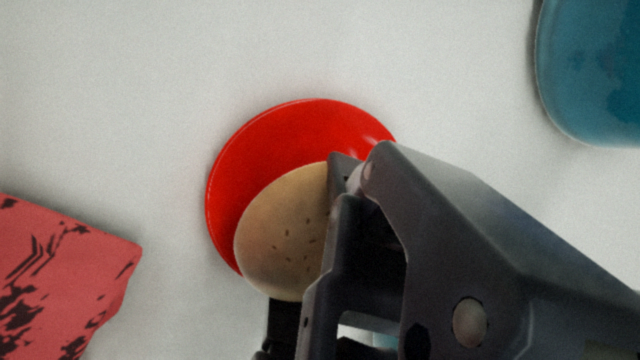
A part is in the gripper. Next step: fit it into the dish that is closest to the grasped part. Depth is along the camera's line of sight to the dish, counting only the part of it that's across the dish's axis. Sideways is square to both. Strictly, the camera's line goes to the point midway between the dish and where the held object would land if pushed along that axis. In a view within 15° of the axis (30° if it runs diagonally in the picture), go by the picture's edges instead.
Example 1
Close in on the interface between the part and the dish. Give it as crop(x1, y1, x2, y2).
crop(140, 0, 460, 320)
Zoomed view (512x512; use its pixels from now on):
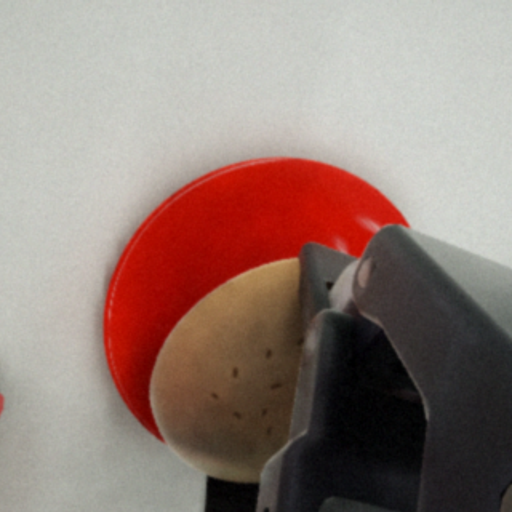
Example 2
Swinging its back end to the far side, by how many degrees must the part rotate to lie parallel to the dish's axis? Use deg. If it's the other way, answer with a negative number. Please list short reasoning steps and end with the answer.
If it were straight, the part would be seen about 29° from end-on
It's seen about 48° from end-on
Its back end leans 48 - 29 = 19° to the far side, so its leading end points to the near side
=> -19
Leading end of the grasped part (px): [274, 358]
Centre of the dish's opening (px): [273, 329]
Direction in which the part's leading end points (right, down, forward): [-0.37, -0.57, 0.73]
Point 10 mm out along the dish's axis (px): [282, 343]
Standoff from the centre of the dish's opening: 16.4 mm
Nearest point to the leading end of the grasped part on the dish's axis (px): [287, 352]
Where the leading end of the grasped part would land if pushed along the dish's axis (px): [261, 335]
